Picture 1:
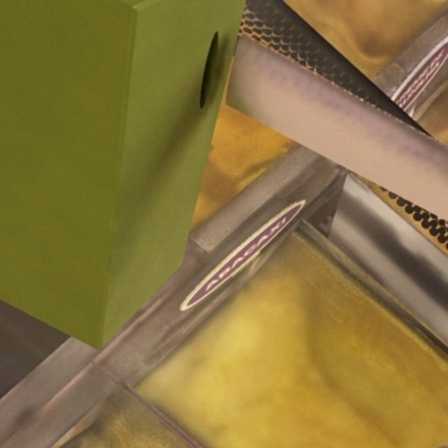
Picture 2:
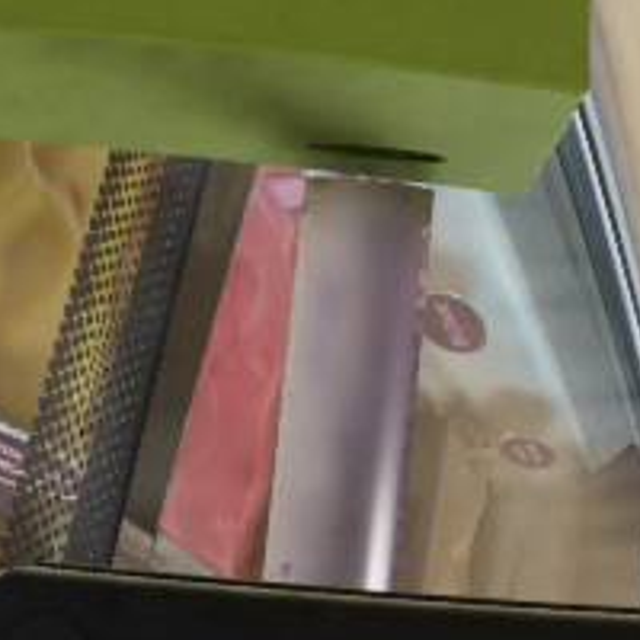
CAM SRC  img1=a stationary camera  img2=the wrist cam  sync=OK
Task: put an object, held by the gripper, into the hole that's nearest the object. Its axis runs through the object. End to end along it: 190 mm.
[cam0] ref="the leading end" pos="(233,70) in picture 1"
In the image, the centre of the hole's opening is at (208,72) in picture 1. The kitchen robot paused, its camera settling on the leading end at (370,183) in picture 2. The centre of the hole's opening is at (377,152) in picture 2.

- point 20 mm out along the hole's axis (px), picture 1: (305,130)
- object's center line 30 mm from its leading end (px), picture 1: (375,146)
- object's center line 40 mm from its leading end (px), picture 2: (338,501)
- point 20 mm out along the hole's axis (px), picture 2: (362,308)
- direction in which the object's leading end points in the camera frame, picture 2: [0.10, -0.99, 0.10]
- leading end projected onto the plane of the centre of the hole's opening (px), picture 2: (371,167)
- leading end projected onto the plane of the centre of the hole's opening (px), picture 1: (222,63)
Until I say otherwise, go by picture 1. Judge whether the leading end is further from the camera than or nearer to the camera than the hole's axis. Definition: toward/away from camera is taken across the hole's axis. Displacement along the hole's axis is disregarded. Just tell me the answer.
further
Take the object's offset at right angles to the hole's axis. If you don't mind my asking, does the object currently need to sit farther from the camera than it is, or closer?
closer
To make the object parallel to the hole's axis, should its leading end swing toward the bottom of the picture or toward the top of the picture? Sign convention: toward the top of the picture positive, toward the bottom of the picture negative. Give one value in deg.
3.3
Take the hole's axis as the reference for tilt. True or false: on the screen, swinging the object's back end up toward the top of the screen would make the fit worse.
True
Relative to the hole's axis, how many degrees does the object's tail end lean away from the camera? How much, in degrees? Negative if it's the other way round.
3.9
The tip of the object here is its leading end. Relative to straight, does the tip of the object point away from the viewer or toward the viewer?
toward
